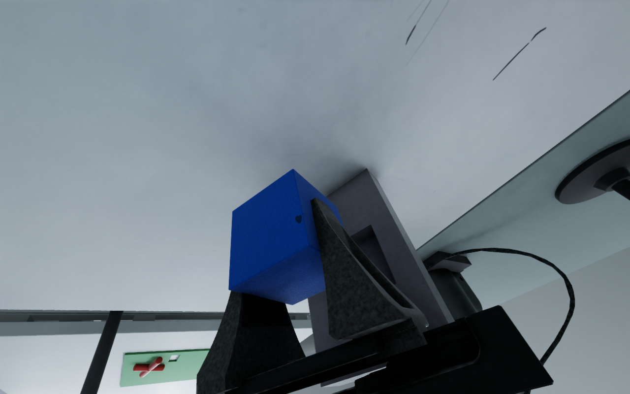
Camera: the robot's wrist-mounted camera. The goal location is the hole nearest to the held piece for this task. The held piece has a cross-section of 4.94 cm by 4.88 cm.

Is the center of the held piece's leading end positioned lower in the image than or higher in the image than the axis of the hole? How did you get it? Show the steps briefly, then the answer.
Leading end at [316, 253], hole at [354, 265]
Gap along the axis ≈ 43.6 mm
Pushed straight in, it lands at [351, 271]
Its miss has a component of 6.5 px toward the bottom of the picture
Scale that way ≈ 1.32 px/mm
Offset = 6.5 / 1.32 = 4.9 mm
=> Lower

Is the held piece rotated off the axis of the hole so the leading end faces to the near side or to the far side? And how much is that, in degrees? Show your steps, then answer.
If it were straight, the held piece would be seen about 44° from end-on
It's seen about 39° from end-on
Its back end leans 44 - 39 = 5° to the near side, so its leading end points to the far side
=> 5 degrees to the far side

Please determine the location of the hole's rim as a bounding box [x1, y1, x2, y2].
[323, 224, 396, 310]

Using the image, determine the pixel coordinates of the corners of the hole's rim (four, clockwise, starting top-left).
[323, 252], [370, 224], [396, 283], [337, 310]

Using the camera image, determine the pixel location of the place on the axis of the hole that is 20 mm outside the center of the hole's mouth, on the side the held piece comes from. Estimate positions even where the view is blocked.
[340, 257]

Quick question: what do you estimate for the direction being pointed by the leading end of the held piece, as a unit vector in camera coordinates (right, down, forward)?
[0.56, 0.47, 0.68]

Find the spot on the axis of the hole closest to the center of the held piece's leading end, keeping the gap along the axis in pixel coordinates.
[320, 247]

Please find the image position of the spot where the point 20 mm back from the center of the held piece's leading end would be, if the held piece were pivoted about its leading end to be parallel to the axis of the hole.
[295, 243]

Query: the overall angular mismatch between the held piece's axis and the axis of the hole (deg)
5
